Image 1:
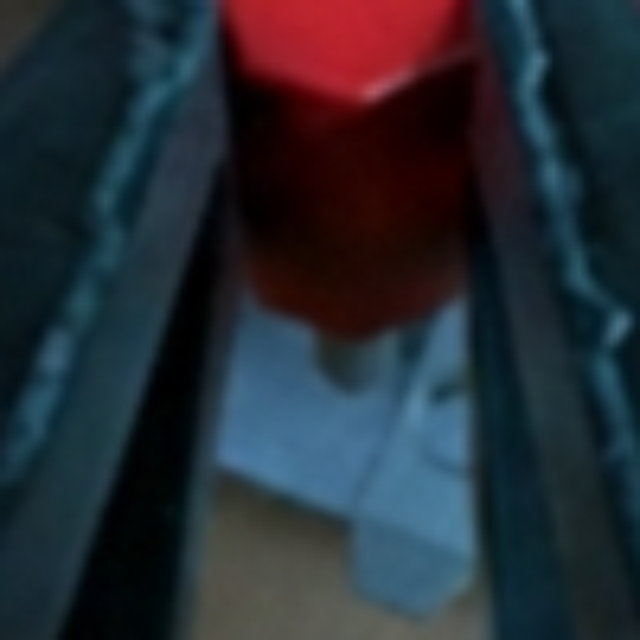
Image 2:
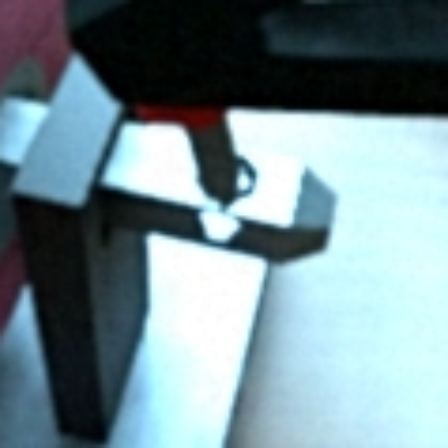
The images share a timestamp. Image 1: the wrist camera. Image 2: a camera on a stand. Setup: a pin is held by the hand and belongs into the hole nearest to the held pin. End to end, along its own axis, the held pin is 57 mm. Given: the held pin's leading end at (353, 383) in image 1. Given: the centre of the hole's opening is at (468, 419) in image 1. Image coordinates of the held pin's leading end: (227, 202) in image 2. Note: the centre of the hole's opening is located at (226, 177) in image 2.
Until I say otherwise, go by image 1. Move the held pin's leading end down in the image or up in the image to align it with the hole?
down

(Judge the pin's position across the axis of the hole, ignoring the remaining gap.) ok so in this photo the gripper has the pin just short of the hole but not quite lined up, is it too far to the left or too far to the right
too far to the left

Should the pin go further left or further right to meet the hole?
right

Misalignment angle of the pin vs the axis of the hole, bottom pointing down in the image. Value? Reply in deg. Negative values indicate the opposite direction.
11

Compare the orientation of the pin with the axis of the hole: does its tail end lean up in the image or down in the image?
up

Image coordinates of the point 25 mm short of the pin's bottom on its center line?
(354, 243)

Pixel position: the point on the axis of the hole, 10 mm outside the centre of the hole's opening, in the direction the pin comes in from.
(475, 398)

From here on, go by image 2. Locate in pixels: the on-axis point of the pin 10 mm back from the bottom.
(215, 160)

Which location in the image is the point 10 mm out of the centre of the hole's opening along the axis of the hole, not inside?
(229, 135)

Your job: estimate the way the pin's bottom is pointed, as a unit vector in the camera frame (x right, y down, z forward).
[0.12, 0.69, 0.72]

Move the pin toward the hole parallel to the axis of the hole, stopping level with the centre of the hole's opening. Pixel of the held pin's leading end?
(225, 233)

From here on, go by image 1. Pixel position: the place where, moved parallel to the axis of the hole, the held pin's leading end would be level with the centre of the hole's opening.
(354, 400)
